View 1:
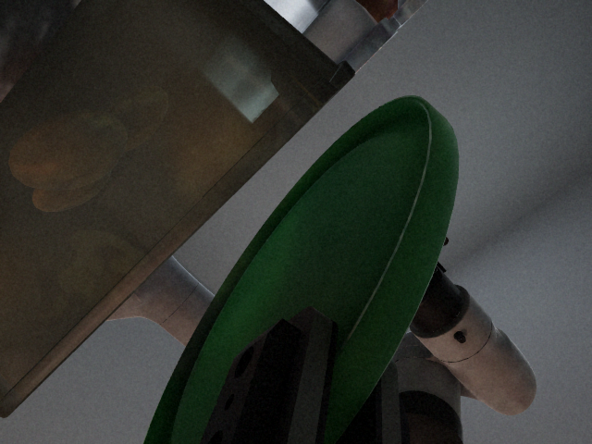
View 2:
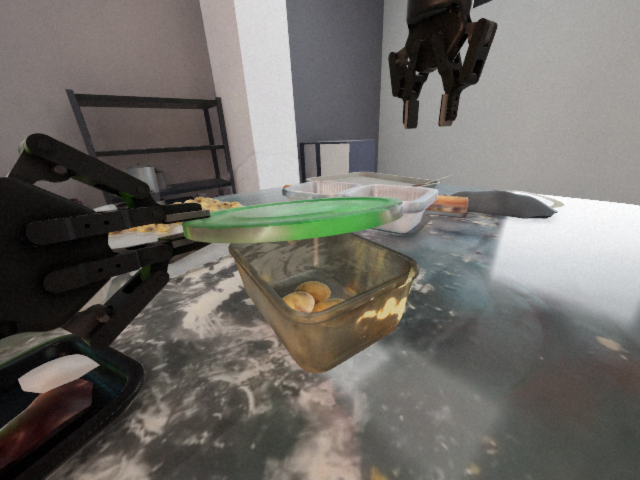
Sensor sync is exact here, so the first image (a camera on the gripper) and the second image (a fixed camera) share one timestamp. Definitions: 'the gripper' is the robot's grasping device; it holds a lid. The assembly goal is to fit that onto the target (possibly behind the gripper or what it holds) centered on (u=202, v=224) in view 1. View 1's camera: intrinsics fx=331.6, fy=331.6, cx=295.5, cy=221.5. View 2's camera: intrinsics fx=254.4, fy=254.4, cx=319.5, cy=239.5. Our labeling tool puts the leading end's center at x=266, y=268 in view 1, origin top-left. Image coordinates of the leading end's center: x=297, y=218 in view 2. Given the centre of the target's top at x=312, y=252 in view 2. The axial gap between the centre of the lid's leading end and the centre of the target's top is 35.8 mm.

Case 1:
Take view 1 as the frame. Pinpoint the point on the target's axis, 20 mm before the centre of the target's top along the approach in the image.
x=232, y=252

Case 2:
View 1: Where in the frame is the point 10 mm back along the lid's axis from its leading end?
x=282, y=279

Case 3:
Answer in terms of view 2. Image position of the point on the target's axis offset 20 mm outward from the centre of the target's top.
x=311, y=233

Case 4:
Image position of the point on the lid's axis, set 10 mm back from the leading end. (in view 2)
x=296, y=207

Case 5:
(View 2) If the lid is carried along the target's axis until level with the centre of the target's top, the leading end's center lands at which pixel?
x=299, y=251

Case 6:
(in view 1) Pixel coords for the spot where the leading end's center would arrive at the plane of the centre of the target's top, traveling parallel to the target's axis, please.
x=211, y=216

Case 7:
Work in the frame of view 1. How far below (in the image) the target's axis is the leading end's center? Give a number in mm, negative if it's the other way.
-5.6

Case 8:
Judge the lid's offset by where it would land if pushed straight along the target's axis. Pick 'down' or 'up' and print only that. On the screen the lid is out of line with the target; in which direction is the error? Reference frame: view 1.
up

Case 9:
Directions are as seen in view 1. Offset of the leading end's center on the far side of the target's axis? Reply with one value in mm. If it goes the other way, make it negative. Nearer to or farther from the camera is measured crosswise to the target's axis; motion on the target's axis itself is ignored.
-12.4

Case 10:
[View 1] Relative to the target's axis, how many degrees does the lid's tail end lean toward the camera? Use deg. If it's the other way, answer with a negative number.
0

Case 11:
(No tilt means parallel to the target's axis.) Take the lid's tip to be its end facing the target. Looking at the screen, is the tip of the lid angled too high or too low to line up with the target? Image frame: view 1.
Too low

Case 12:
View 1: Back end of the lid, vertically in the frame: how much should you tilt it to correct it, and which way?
9°, down
